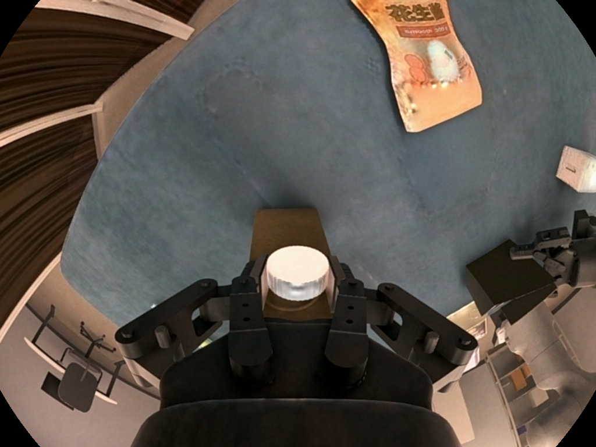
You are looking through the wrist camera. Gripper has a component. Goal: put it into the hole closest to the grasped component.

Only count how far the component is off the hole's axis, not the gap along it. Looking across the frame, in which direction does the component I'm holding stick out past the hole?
To the right.
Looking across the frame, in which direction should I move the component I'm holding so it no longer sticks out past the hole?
To the left.
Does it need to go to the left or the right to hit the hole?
left
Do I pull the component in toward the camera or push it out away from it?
Push it out away from the camera, 4.9 mm.
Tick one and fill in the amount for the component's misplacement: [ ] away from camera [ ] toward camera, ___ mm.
Toward camera, 4.9 mm
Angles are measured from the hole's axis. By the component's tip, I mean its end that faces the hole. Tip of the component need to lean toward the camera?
No
